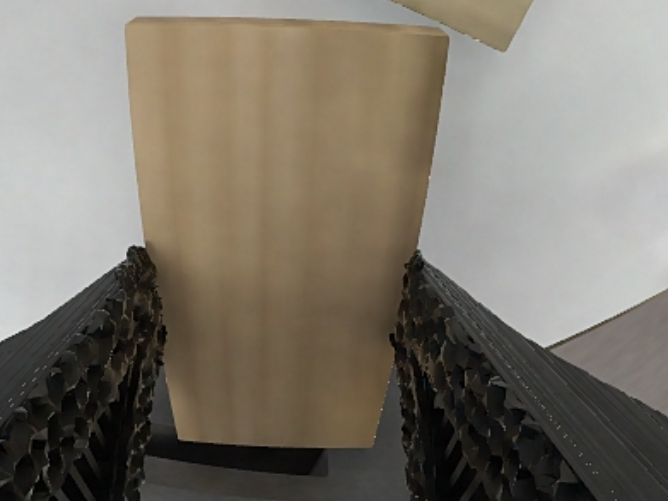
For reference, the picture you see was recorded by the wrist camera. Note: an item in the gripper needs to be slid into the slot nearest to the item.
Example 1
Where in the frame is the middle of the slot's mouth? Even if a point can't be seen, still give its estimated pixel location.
(229, 451)
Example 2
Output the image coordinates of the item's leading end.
(275, 438)
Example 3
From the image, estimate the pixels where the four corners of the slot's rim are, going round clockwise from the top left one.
(132, 418), (326, 445), (329, 477), (126, 451)
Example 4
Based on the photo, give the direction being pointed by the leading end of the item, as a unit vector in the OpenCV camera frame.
[-0.04, 0.91, 0.40]
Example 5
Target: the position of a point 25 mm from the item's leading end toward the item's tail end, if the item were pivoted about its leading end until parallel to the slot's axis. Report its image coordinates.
(299, 383)
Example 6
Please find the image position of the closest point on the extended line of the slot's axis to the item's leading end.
(235, 434)
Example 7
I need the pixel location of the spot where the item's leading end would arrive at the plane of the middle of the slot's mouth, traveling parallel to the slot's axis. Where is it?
(268, 454)
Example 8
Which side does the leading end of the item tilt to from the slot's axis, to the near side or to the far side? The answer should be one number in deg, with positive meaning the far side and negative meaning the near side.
-1.1
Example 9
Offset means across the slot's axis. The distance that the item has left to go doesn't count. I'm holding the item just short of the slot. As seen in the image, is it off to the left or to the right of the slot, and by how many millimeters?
To the right, 9 mm
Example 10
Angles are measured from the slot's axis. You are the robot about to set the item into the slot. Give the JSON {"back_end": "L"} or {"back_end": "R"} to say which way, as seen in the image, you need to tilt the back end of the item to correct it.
{"back_end": "R"}
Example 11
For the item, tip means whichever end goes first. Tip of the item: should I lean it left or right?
Left.
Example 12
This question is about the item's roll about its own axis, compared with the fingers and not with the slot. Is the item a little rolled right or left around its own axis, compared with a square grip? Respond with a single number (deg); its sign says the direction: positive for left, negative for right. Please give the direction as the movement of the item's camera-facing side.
0.8
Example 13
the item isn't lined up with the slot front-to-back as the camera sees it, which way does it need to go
forward, toward the camera
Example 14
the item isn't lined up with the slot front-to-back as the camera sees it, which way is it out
back, away from the camera
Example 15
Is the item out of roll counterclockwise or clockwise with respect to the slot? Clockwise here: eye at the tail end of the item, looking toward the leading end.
Clockwise
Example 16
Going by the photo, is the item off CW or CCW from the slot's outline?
It's off 2.1° CW.
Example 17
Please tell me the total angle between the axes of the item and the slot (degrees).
11.6
